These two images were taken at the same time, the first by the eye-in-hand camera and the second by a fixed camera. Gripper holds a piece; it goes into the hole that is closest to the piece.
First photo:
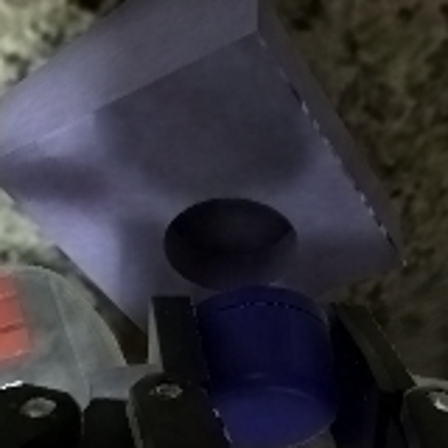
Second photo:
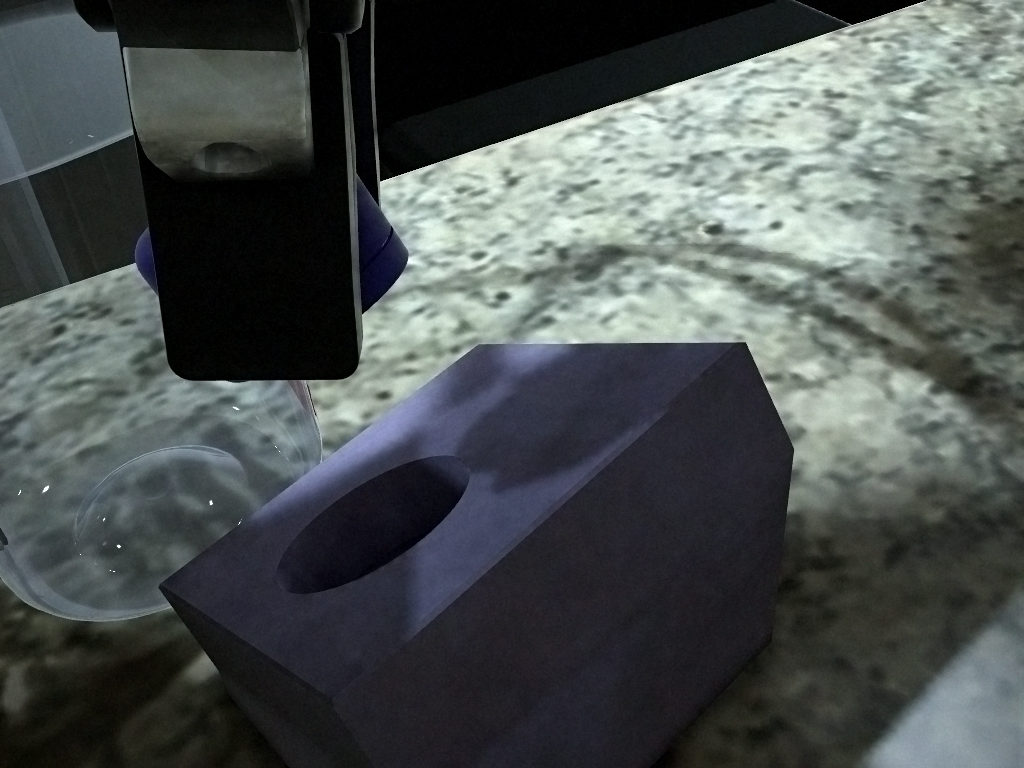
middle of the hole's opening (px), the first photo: (230, 247)
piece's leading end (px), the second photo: (316, 313)
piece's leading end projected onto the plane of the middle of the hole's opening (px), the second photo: (431, 504)
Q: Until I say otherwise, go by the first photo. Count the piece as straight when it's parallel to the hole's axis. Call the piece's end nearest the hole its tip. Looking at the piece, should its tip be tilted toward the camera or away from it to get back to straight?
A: away
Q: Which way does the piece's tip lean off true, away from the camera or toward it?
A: Toward
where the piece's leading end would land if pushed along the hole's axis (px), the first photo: (253, 219)
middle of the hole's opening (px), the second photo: (372, 520)
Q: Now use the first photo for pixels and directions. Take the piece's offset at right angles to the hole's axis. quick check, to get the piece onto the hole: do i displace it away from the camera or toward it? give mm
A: away from the camera, 9 mm
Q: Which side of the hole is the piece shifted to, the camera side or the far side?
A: The camera side, 9 mm.
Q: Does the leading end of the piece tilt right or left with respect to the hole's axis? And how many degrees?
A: left, 3.9°
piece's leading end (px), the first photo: (254, 328)
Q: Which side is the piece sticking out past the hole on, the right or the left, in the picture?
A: right
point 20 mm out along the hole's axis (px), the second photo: (301, 407)
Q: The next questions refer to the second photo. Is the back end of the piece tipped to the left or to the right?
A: left
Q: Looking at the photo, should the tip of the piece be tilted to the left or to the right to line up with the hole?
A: To the left.
